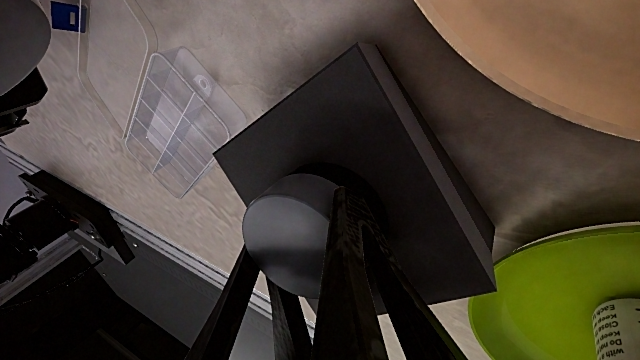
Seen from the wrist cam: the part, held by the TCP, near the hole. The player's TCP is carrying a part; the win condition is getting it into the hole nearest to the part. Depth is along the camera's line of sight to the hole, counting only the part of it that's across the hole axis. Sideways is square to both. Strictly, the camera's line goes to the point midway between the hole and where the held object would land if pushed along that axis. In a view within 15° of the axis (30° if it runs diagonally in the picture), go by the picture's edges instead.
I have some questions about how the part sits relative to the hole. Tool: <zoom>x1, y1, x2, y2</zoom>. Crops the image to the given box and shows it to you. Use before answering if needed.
<zoom>190, 110, 410, 330</zoom>
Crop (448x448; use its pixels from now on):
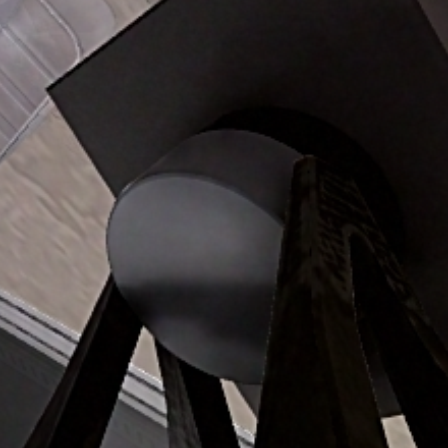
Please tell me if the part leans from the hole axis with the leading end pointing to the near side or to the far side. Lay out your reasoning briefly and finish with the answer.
If it were straight, the part would be seen about 38° from end-on
It's seen about 43° from end-on
Its back end leans 43 - 38 = 5° to the far side, so its leading end points to the near side
So: near side
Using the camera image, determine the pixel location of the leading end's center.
(251, 235)
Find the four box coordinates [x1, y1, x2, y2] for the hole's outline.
[173, 106, 404, 331]
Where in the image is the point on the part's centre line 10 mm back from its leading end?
(229, 262)
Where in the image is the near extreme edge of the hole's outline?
(353, 140)
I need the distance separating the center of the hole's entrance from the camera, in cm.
14.0 cm
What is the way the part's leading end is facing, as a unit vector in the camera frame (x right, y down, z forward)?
[0.42, -0.42, 0.81]
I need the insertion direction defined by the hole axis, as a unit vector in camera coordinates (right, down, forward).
[0.40, -0.34, 0.85]
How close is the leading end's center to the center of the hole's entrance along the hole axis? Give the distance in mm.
8.2 mm
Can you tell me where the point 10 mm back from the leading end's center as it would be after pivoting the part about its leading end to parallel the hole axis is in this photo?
(230, 258)
